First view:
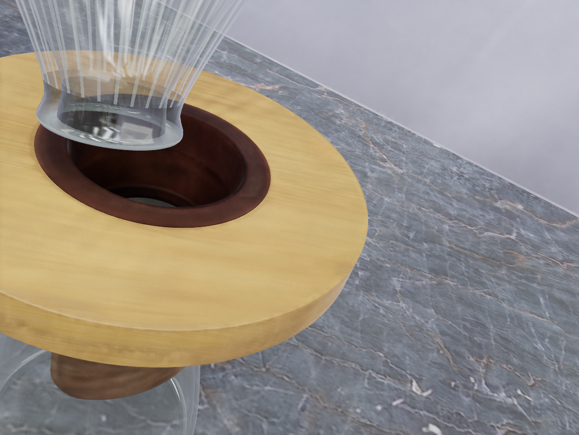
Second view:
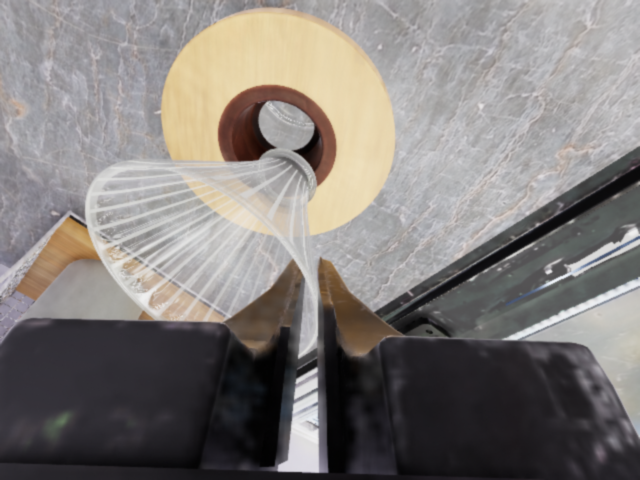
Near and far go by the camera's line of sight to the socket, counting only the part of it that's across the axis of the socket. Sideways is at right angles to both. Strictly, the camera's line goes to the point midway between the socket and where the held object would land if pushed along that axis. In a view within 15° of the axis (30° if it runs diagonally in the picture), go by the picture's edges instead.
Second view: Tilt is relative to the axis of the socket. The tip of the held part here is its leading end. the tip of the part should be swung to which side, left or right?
left
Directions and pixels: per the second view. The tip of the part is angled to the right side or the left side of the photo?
It is angled to the right side.
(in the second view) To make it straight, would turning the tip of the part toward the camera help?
No
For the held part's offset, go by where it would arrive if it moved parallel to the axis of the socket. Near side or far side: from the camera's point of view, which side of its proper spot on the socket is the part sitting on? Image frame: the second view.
Far side
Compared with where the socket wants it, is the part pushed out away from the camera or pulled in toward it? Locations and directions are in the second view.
Pushed out
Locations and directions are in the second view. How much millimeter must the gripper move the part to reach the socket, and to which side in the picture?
10.6 mm to the left
